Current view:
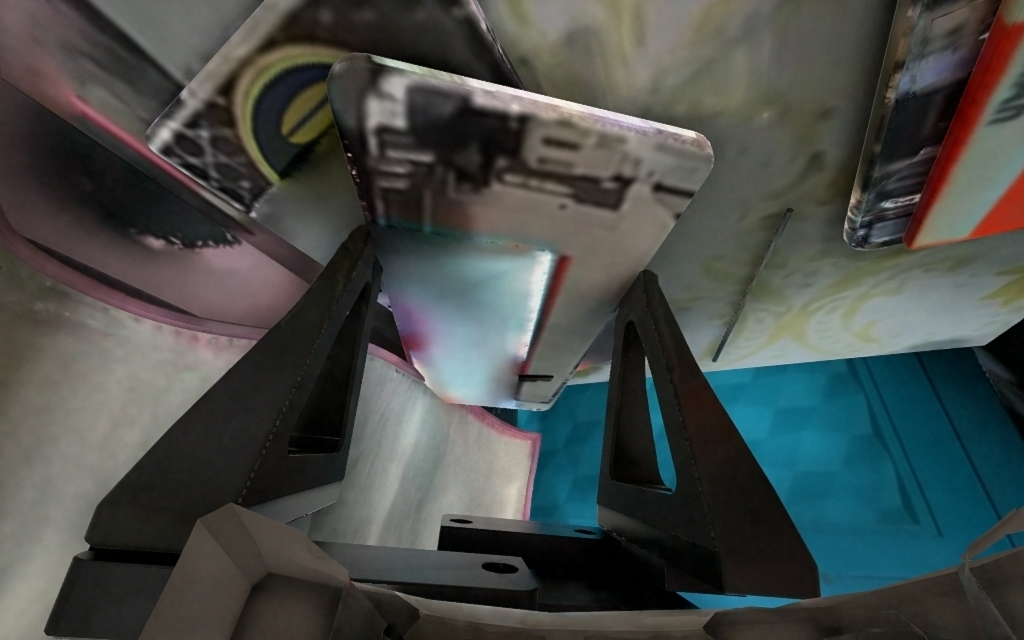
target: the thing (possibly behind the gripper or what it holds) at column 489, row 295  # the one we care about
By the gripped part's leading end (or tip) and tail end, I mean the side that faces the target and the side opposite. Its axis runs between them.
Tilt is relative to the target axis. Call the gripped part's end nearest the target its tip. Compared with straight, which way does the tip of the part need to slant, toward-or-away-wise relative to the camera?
Toward the camera
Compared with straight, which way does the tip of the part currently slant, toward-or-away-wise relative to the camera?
Away from the camera
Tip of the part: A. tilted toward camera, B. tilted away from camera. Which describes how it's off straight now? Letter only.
B
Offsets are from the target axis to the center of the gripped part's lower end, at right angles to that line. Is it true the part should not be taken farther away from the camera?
No
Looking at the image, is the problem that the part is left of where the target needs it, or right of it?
It's right of it.
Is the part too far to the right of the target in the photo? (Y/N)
Y
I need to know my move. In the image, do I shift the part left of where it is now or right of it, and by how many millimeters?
Left of it, 2 mm
